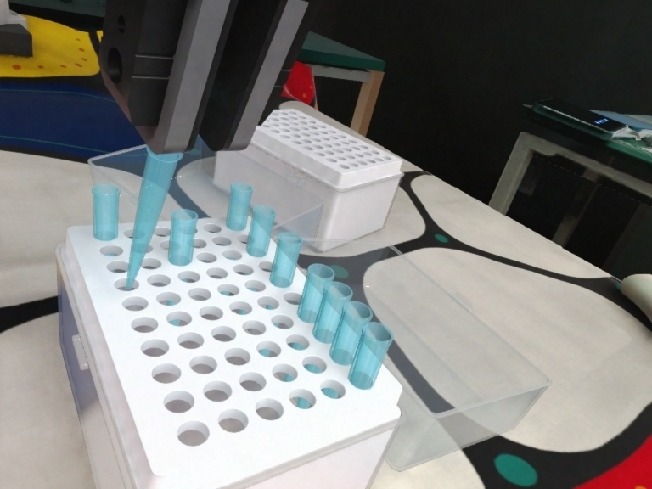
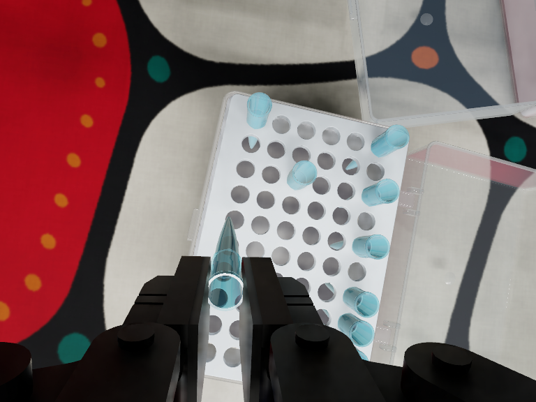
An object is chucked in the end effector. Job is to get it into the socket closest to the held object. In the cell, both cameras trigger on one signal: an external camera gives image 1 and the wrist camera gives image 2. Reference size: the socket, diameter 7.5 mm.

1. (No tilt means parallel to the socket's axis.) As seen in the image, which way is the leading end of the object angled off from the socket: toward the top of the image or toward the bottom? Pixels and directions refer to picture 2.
top

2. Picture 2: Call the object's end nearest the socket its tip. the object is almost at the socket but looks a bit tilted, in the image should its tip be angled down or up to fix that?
its tip should be angled down.

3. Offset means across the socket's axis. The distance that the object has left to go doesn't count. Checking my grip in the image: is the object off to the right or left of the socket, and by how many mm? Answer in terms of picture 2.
Left, 2 mm
